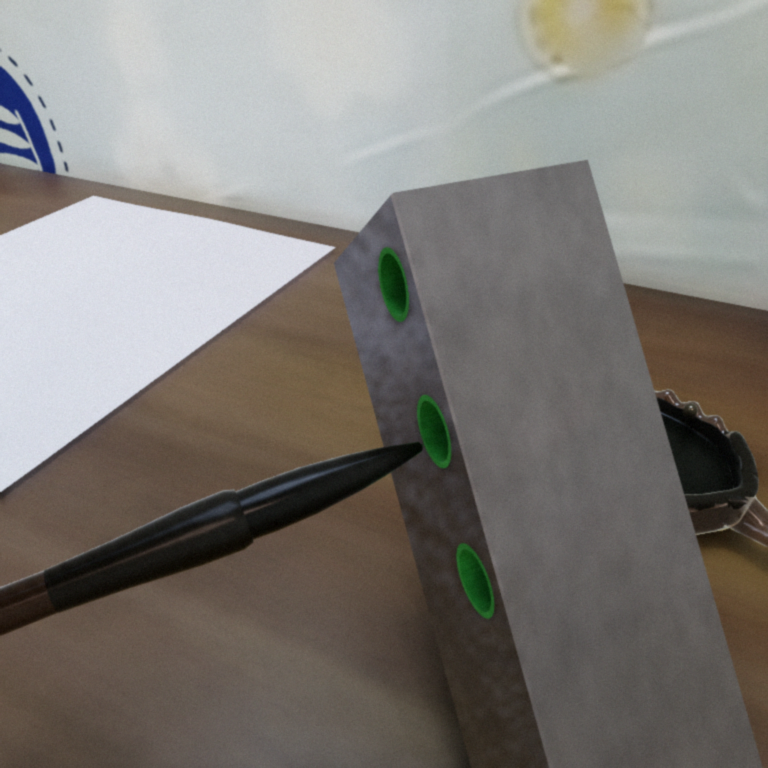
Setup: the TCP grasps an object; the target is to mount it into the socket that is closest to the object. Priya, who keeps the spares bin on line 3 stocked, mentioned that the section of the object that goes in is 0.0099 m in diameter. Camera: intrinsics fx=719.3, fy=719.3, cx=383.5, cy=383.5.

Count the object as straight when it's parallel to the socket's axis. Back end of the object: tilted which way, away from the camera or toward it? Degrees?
Away from the camera, 3°
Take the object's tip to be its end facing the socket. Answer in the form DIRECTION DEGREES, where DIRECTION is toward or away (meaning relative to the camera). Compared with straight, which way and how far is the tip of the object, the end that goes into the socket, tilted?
toward 3
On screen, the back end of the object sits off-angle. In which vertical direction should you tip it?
Up
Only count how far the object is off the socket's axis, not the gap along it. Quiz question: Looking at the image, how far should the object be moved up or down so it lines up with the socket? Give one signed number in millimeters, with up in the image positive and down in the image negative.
+2.1 mm
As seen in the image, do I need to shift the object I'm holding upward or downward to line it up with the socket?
upward
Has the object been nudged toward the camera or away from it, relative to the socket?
Away from it
